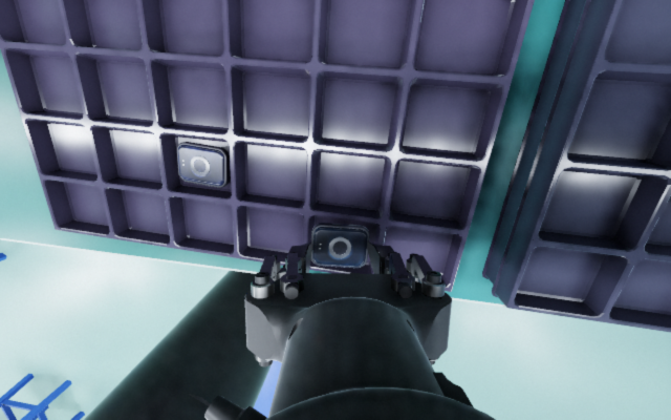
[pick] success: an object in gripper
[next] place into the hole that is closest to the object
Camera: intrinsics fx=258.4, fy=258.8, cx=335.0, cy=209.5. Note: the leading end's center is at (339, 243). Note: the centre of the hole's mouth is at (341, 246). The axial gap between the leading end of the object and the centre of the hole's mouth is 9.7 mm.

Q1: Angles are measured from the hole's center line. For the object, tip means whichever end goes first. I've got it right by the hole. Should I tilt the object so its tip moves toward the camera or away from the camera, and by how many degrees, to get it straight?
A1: Tip toward the camera, 8°

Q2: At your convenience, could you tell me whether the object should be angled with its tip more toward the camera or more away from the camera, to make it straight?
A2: Toward

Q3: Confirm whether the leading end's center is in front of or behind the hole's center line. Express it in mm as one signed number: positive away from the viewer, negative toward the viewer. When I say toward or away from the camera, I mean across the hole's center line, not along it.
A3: -7.1

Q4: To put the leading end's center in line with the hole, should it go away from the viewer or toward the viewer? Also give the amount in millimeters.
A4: away, 7.1 mm

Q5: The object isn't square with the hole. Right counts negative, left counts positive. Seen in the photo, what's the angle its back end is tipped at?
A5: -8°

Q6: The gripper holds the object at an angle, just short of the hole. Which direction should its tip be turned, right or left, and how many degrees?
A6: Right, 8 degrees

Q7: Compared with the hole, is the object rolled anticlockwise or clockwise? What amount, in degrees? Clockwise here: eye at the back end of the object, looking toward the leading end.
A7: anticlockwise, 1°

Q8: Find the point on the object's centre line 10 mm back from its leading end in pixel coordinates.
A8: (340, 247)

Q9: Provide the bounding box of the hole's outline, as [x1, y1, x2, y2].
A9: [305, 214, 381, 277]

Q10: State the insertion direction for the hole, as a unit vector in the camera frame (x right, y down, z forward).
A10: [0.14, -0.32, 0.94]

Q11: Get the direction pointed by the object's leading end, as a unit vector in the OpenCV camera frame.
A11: [-0.02, -0.22, 0.98]

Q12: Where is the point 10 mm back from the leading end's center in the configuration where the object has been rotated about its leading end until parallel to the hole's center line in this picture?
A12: (338, 248)

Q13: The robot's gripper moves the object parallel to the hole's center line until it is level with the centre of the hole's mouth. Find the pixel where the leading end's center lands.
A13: (340, 239)
